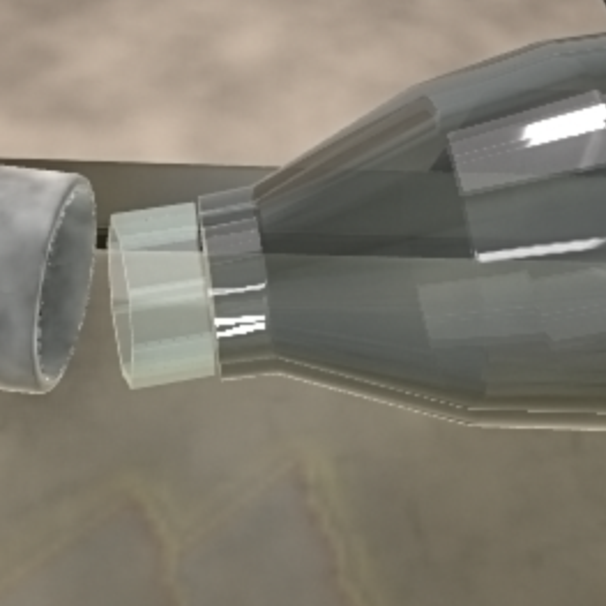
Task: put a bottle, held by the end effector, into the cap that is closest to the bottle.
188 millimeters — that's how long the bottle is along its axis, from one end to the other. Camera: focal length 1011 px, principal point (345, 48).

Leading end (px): (121, 300)
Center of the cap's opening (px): (67, 282)
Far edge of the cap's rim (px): (88, 285)
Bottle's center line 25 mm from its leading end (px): (300, 272)
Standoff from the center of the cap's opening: 7 mm
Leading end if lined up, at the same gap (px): (118, 287)
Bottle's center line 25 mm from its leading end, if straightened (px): (301, 321)
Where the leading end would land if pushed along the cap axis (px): (71, 295)

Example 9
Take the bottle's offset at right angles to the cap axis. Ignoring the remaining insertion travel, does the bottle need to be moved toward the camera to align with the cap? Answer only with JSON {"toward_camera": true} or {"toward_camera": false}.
{"toward_camera": true}

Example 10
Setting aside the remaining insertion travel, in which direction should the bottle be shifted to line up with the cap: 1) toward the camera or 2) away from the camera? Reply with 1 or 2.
1

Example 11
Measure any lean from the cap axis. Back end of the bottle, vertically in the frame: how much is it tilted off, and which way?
15°, up

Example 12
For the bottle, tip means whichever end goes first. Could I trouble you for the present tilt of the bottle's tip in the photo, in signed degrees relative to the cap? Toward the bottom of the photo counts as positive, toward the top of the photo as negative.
+15°

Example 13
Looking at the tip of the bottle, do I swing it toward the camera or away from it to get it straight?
Away

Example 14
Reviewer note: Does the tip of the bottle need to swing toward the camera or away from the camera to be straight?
The tip needs to swing 5° away from the camera.
